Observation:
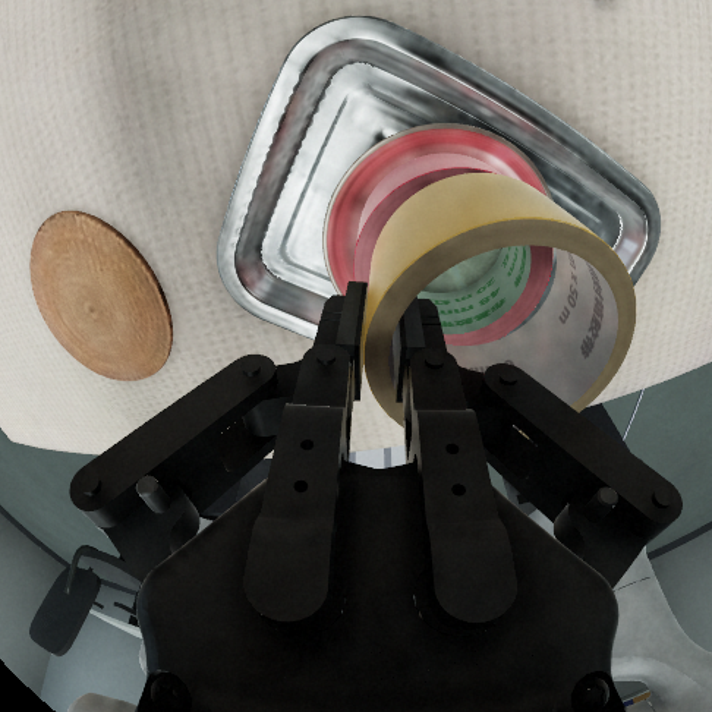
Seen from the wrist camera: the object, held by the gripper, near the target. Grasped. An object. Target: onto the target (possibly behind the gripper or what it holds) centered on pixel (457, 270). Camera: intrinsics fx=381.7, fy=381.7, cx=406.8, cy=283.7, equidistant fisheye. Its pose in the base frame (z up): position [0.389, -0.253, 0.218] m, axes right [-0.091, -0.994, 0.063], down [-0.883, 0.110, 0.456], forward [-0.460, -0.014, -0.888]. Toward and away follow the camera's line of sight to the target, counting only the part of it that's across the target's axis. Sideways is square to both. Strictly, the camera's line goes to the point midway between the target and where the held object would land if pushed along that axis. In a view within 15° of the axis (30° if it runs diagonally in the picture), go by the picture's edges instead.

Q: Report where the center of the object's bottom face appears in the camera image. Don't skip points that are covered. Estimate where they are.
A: (475, 276)

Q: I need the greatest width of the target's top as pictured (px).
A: 204

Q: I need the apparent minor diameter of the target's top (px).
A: 182

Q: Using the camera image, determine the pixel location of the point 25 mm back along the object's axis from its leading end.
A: (488, 306)

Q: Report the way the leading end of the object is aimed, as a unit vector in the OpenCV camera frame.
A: [-0.04, -0.47, 0.88]

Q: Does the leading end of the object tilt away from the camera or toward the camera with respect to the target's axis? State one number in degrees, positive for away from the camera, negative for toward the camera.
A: 0

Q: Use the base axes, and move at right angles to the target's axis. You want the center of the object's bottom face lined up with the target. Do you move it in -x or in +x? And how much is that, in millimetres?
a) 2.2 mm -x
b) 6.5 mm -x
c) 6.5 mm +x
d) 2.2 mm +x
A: b

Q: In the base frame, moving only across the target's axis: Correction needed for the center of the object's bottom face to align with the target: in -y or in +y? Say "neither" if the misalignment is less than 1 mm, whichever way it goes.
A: +y

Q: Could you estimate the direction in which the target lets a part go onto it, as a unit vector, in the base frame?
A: [0.00, 0.00, -1.00]

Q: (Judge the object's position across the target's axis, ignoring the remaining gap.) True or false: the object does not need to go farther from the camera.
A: False

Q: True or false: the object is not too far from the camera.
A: True
